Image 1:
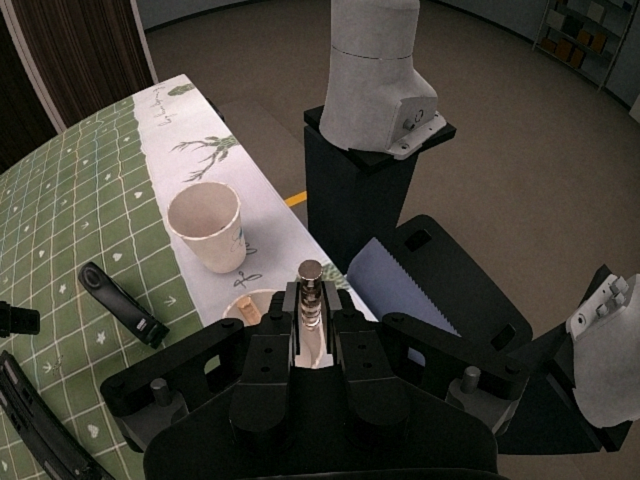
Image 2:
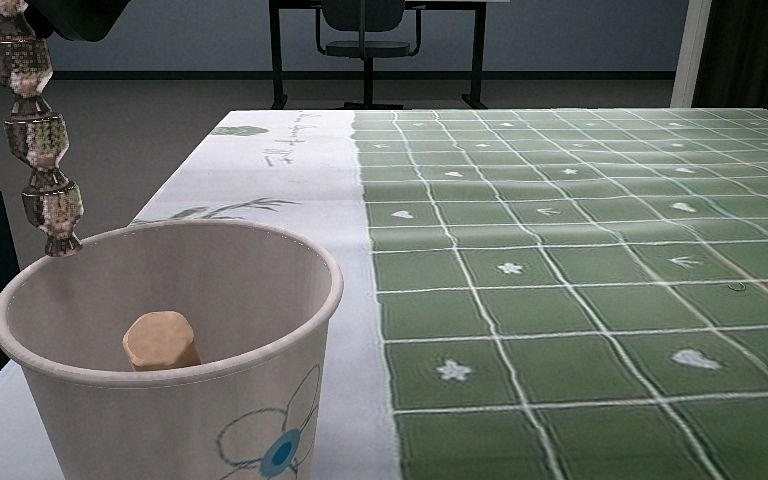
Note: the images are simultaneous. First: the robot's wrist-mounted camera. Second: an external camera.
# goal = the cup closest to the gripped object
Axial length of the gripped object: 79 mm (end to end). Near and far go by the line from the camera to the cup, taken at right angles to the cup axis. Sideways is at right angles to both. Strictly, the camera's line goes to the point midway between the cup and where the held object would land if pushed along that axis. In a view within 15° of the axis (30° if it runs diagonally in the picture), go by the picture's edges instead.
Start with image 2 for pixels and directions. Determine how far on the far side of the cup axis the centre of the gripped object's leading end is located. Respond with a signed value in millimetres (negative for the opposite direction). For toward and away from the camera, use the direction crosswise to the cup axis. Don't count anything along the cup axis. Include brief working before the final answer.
Image 2: leading end at x=64, y=251, cup at x=182, y=276
Image 1: leading end at x=311, y=326, cup at x=268, y=336
Let g be the gap along the axis, d the offset away from image 2's camera, and s the offset to the right in image 2
s ≈ -23.7 mm
In image 2 it looks 9.5 mm out along the axis: 0.91 g + 0.41 d + 0.04 s = 9.5
In image 1 it looks -7.7 mm out along the axis: 0.32 g - 0.88 d - 0.36 s = -7.7
Solving: g = 2.7 mm, d = 19.4 mm
Final answer: 19.4
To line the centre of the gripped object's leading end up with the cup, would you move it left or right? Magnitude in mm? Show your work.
Leading end at x=64, y=251, cup at x=182, y=276
Gap along the axis ≈ 2.6 mm
Pushed straight in, it lands at x=66, y=261
Its miss has a component of 111.7 px left
Scale that way ≈ 4.72 px/mm
Offset = 111.7 / 4.72 = 23.7 mm
Final answer: Right, 23.7 mm
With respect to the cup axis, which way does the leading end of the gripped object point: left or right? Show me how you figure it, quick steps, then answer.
Leading end at x=64, y=251
50 mm back along its center line: x=11, y=25
If it were straight, that would be at x=19, y=25
The difference has a component of 7.8 px left
At about 5.61 px/mm, that's 7.8 / 5.61 = 1.4 mm
Its back end leans asin(1.4 / 50) = 2° that way, so its leading end points right
Final answer: Right
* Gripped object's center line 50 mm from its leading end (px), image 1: x=310, y=296
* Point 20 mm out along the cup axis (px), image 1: x=263, y=327
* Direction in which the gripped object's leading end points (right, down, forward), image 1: [-0.02, 0.59, 0.81]
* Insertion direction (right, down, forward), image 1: [0.00, 0.57, 0.82]
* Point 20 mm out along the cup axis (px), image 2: x=171, y=191
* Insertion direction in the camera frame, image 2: [-0.01, 0.93, 0.38]
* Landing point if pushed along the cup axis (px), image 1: x=311, y=327
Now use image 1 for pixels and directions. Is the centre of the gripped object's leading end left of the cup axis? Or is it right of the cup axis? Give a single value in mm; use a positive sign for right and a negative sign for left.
30.6
